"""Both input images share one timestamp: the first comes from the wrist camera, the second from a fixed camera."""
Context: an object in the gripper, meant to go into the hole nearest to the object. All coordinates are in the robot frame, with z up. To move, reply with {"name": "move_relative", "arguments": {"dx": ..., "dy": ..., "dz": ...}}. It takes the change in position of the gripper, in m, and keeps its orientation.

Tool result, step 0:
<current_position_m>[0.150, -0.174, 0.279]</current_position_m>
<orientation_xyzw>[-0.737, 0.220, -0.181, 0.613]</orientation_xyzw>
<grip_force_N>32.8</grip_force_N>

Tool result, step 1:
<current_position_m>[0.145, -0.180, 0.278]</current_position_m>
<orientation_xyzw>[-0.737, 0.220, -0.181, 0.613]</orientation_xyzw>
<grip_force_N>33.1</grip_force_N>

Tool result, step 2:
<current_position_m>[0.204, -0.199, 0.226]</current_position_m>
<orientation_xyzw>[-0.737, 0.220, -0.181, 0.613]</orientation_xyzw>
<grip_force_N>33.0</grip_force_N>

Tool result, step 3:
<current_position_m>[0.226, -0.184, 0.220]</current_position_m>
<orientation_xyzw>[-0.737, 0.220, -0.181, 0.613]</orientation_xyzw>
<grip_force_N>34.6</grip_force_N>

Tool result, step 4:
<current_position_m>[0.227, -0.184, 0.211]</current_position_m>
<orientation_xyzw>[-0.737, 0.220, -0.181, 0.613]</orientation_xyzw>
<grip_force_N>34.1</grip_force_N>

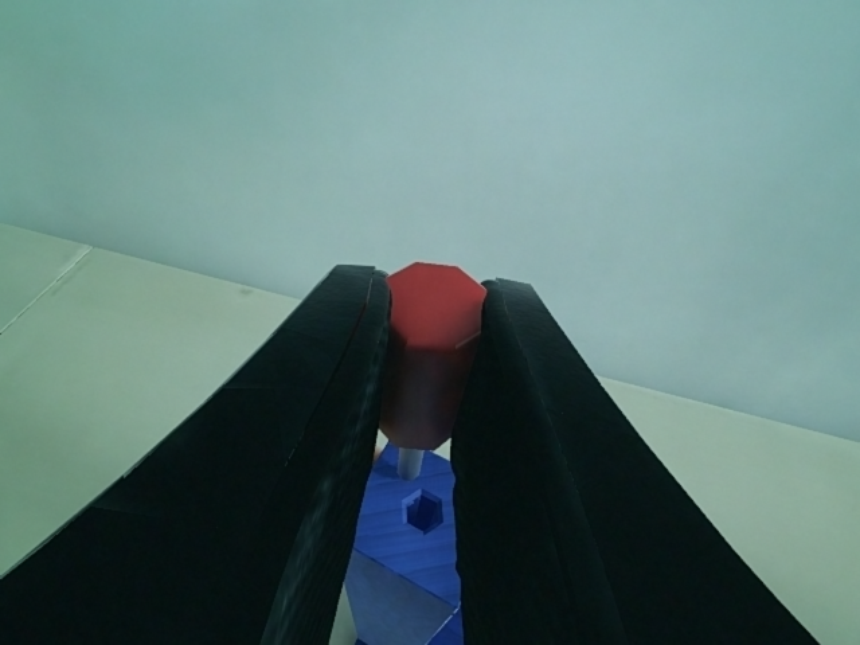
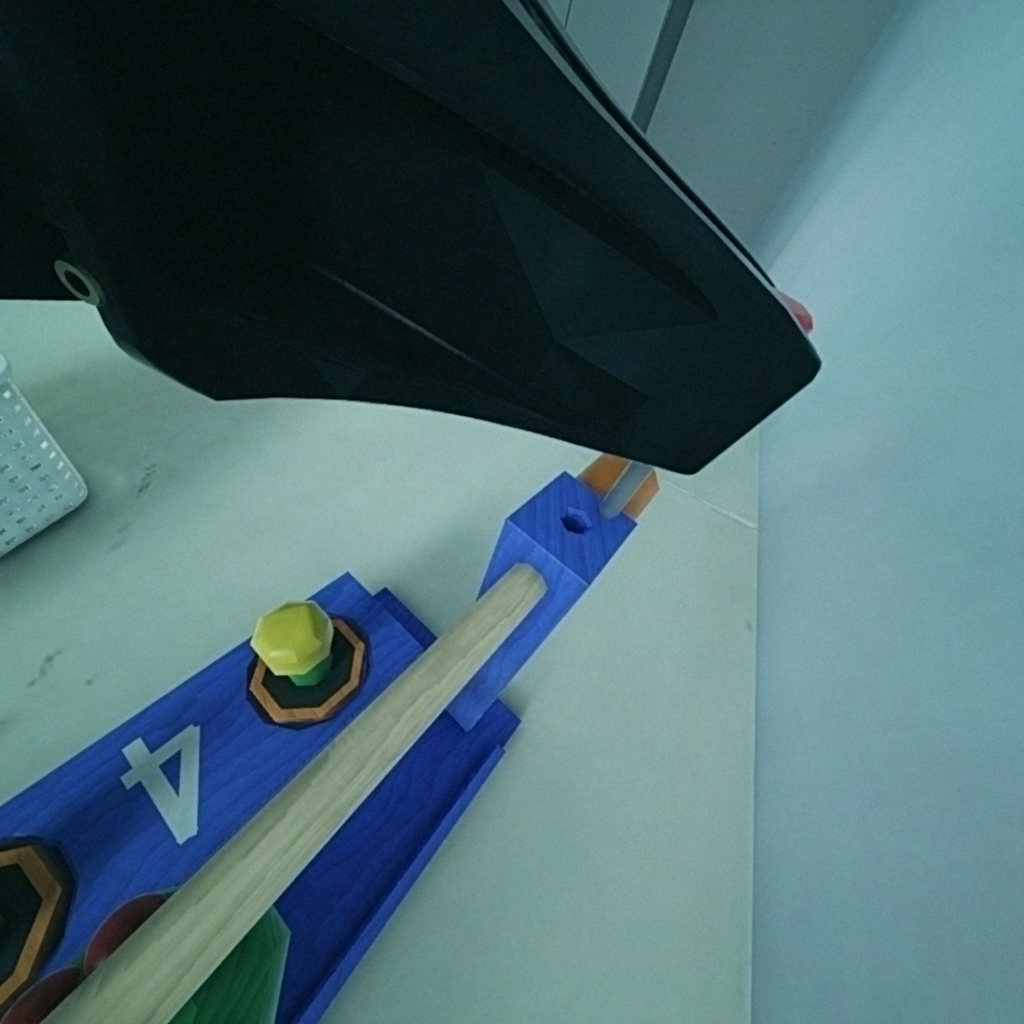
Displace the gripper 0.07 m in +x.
{"name": "move_relative", "arguments": {"dx": 0.070, "dy": 0.000, "dz": 0.000}}
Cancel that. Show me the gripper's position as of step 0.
[0.150, -0.174, 0.279]
